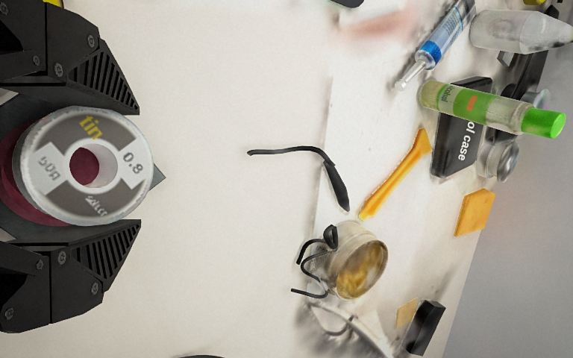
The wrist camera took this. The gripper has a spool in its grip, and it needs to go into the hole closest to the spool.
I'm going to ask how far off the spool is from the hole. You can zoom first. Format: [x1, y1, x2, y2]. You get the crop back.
[0, 40, 260, 300]
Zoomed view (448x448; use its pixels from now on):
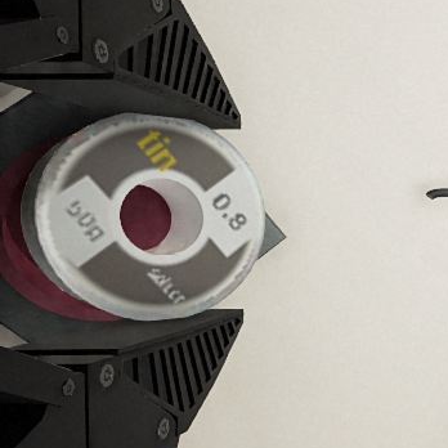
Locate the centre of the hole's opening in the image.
[113, 230]
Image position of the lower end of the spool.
[134, 217]
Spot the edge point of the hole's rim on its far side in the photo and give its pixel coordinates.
[137, 306]
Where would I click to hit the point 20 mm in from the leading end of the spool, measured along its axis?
[152, 218]
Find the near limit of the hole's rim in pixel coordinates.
[85, 144]
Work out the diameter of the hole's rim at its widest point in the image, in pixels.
206 px
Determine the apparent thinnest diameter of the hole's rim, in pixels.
166 px
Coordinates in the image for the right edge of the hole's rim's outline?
[207, 208]
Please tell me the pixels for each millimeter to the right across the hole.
3.5
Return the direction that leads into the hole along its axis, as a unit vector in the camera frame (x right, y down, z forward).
[-0.54, -0.36, 0.76]
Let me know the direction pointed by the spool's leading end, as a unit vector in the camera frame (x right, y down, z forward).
[-0.67, -0.04, 0.74]
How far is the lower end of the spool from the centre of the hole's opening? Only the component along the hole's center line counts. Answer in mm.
16.4 mm
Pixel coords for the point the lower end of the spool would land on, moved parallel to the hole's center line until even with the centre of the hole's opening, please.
[128, 201]
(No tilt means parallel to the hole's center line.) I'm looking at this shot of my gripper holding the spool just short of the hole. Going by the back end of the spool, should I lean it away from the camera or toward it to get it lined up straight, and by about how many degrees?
Away from the camera, 16°
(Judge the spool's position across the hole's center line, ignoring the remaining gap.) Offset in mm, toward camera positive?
8.7 mm
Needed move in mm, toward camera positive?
-8.7 mm
